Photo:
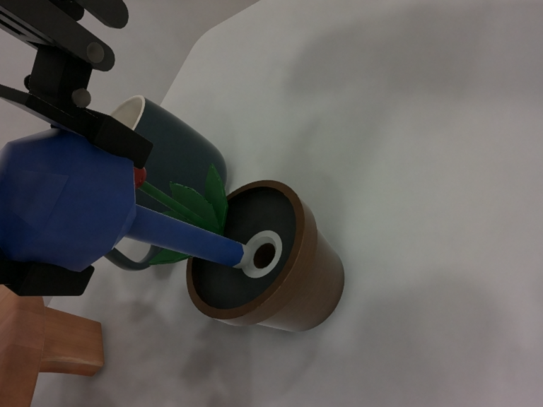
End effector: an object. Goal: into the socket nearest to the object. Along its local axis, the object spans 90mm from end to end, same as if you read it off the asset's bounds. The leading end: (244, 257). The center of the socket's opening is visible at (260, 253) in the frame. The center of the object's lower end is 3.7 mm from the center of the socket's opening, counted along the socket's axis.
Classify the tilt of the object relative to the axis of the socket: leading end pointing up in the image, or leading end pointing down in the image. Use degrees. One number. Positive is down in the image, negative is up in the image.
-9
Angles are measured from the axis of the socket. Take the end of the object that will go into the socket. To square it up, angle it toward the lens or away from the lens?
Toward the lens
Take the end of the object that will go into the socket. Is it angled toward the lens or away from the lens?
Away from the lens
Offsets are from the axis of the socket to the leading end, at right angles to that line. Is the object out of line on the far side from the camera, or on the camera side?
On the far side from the camera, 3.5 mm.
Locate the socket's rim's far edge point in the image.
(250, 247)
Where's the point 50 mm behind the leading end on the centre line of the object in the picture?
(145, 225)
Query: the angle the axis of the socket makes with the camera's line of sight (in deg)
45°
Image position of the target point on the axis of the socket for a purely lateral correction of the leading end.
(255, 249)
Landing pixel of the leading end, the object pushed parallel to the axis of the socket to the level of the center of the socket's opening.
(249, 260)
